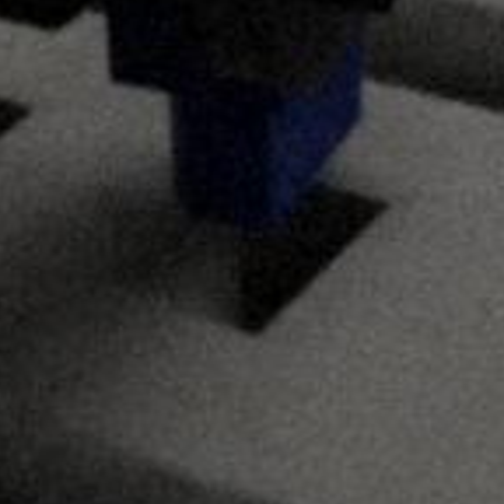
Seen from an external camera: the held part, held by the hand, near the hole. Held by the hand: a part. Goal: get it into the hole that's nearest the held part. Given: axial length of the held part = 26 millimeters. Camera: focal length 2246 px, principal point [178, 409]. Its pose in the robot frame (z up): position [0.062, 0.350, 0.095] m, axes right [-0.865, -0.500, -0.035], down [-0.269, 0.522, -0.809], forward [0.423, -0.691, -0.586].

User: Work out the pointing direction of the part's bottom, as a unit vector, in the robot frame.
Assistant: [-0.01, 0.00, -1.00]
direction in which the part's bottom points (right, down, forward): [0.05, 0.81, 0.58]
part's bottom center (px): [264, 163]

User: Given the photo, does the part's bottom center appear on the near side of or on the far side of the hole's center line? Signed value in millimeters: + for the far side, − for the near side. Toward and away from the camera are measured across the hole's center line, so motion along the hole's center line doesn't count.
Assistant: 5

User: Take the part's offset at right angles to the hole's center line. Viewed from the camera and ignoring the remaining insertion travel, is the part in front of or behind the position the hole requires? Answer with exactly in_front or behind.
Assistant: behind

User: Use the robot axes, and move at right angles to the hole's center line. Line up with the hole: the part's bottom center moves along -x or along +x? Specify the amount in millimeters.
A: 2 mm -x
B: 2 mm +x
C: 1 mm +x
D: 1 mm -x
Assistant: A

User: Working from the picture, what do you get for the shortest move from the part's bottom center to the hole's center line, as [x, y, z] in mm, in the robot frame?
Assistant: [-2.3, 4.8, 0.0]
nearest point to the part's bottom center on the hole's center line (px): [260, 203]

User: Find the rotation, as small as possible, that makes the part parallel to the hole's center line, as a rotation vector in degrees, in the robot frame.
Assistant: [0, -1, 0]
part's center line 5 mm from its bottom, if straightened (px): [263, 98]
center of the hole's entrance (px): [261, 246]
